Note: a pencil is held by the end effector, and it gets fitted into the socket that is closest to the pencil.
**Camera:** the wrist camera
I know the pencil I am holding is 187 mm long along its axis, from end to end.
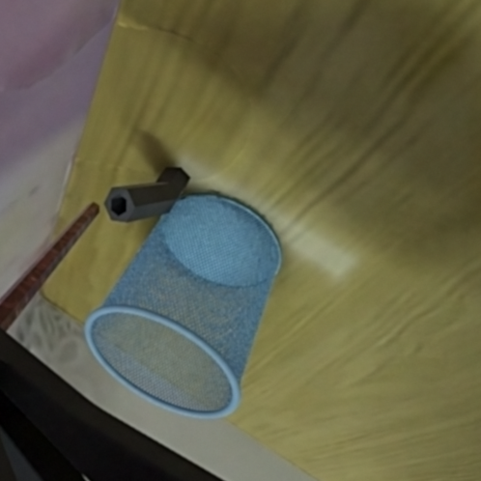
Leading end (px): (93, 208)
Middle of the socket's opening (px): (118, 205)
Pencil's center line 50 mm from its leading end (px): (67, 239)
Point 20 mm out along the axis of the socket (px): (94, 209)
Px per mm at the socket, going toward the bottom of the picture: 1.9
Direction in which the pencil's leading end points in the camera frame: [0.15, -0.24, 0.96]
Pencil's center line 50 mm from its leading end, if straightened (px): (17, 221)
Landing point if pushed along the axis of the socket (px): (114, 204)

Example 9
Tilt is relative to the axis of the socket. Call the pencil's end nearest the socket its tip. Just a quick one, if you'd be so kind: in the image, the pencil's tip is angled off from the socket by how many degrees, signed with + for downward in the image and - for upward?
-12.0°

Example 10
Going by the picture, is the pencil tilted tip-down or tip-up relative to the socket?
tip-up

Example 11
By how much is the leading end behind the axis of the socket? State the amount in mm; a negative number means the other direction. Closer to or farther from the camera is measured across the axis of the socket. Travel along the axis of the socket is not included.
2.7

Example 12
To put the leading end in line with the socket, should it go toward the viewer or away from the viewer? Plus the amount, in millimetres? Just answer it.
Toward, 2.7 mm

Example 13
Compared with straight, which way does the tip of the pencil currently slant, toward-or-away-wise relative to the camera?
Away from the camera

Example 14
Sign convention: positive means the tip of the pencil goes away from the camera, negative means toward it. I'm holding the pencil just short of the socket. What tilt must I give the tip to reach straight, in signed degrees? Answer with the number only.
-26.0
